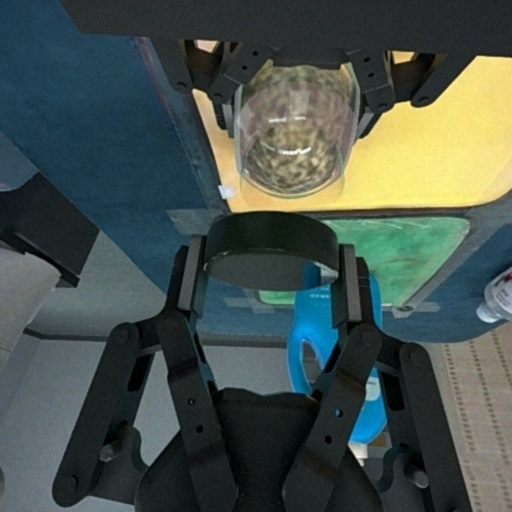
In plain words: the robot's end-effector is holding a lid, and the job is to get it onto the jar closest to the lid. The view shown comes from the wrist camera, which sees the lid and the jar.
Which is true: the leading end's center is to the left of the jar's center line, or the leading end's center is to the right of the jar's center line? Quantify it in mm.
left, 9 mm
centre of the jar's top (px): (291, 175)
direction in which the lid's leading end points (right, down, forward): [0.07, -0.93, 0.35]
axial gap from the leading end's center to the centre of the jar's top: 49 mm
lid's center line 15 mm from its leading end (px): (270, 270)
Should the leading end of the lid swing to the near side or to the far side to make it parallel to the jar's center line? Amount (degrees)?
far side, 11°
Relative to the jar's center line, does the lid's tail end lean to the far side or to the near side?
far side
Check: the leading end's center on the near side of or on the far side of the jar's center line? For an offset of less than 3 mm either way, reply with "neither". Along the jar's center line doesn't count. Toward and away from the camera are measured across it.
neither
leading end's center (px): (271, 242)
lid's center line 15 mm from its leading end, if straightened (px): (270, 267)
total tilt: 11°
